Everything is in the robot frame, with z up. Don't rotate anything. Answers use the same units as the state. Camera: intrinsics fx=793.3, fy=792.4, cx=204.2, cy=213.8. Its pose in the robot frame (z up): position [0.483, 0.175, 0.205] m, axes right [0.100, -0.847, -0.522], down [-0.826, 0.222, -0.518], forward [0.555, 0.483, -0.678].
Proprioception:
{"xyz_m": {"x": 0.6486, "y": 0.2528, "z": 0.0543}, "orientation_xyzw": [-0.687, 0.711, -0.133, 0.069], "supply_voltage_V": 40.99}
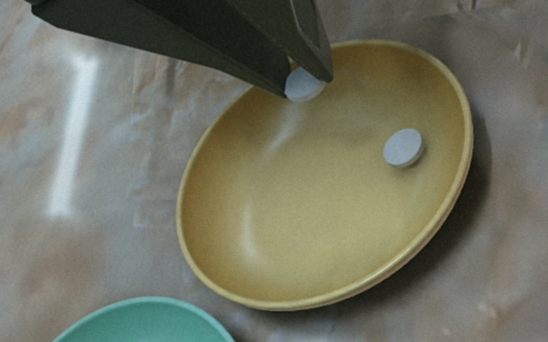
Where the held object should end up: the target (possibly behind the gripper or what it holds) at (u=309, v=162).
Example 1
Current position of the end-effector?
{"x": 0.6486, "y": 0.2528, "z": 0.0543}
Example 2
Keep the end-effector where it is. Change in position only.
{"x": 0.0000, "y": 0.0000, "z": 0.0000}
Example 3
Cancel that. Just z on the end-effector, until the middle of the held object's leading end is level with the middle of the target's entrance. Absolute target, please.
{"x": 0.6486, "y": 0.2528, "z": 0.0328}
